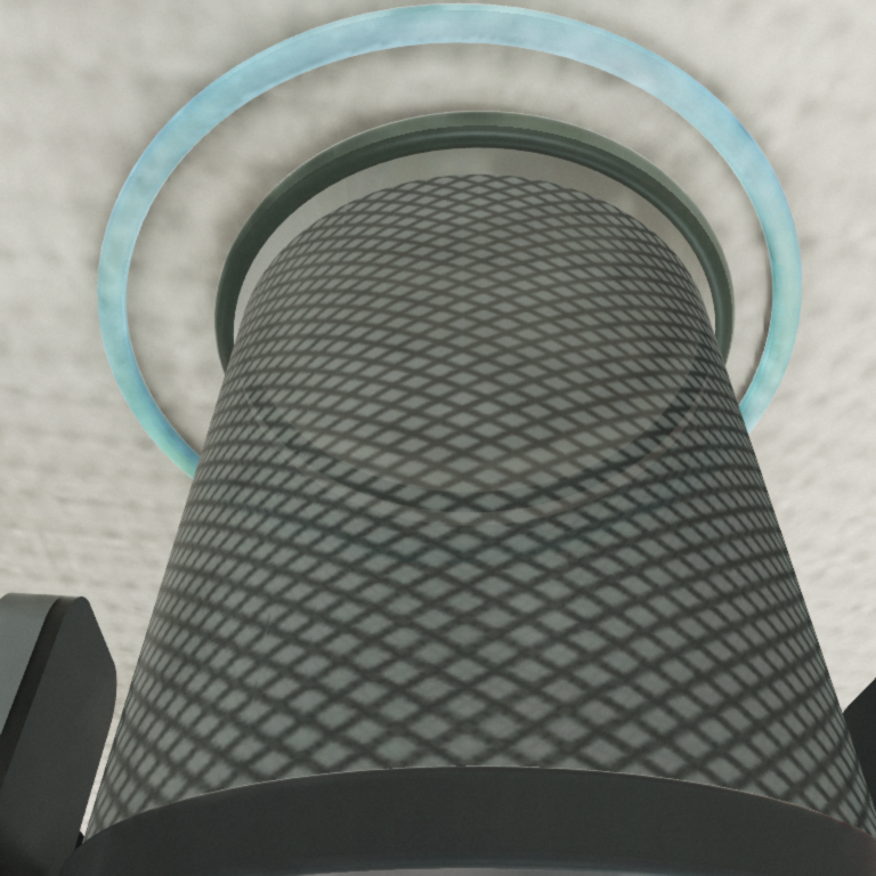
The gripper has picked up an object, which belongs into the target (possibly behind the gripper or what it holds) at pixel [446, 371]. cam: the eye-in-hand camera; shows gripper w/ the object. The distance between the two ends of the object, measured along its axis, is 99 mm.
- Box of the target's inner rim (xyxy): [118, 39, 779, 557]
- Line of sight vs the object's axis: 41 degrees
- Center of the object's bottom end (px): (472, 346)
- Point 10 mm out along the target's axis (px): (446, 407)
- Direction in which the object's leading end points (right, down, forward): [0.01, -0.73, 0.68]
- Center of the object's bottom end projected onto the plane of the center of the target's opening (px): (471, 334)
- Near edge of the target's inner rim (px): (438, 37)

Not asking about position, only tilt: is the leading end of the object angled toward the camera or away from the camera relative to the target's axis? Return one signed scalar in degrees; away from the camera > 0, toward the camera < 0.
-1

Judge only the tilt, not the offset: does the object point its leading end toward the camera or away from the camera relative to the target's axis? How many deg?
Toward, 1 degree

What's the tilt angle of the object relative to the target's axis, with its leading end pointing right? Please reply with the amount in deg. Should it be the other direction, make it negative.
0

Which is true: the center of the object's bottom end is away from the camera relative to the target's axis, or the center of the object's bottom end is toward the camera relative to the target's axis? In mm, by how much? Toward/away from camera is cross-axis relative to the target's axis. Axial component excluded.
Toward, 8.8 mm

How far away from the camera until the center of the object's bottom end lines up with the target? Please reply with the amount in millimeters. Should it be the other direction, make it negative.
8.8
